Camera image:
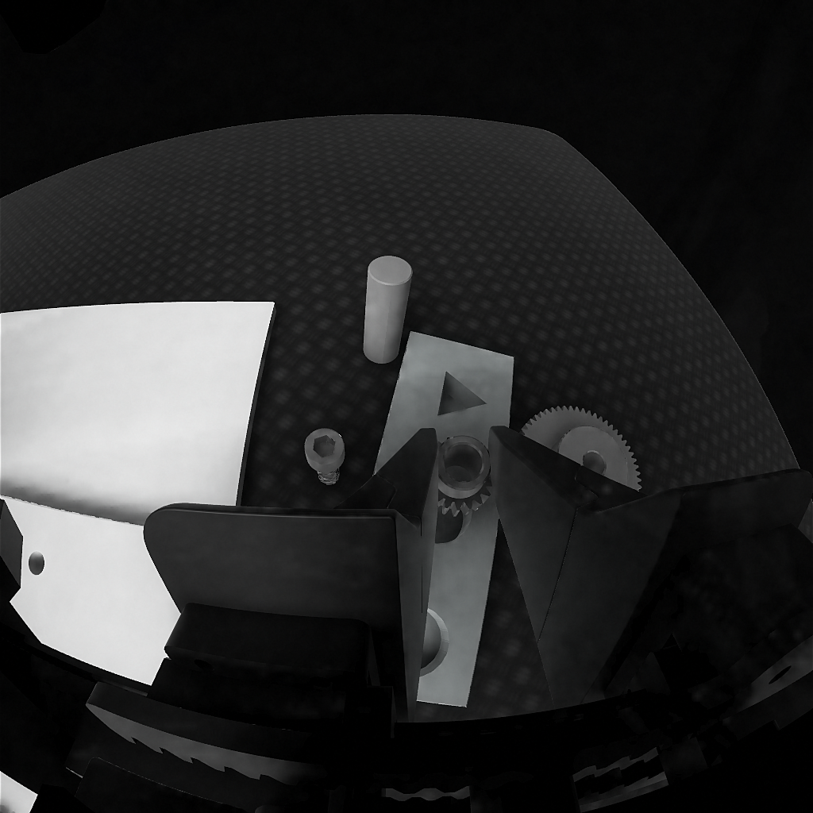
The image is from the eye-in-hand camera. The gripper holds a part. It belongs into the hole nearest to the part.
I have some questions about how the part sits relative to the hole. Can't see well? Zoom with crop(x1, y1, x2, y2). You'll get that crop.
crop(360, 400, 530, 570)
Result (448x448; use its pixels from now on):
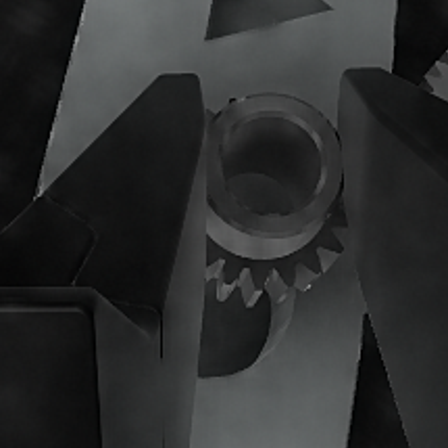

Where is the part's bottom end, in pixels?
(251, 213)

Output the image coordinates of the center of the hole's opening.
(204, 285)

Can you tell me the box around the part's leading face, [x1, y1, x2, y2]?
[157, 125, 344, 306]

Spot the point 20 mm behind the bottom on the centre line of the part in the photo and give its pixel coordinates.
(271, 164)

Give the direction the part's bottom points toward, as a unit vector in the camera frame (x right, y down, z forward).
[0.01, 0.42, 0.91]

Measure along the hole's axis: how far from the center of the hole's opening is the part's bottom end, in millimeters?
10 mm

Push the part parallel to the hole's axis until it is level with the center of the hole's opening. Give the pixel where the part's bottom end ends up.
(233, 239)

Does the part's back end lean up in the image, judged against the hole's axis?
No

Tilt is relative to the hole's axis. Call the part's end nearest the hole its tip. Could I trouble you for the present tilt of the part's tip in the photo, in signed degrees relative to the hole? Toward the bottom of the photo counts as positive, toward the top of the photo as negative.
-4°

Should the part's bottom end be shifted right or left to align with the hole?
Left

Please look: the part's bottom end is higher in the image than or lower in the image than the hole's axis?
Higher

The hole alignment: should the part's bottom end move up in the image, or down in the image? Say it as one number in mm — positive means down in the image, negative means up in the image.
+6

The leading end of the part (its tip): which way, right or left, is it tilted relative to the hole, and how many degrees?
Right, 7°
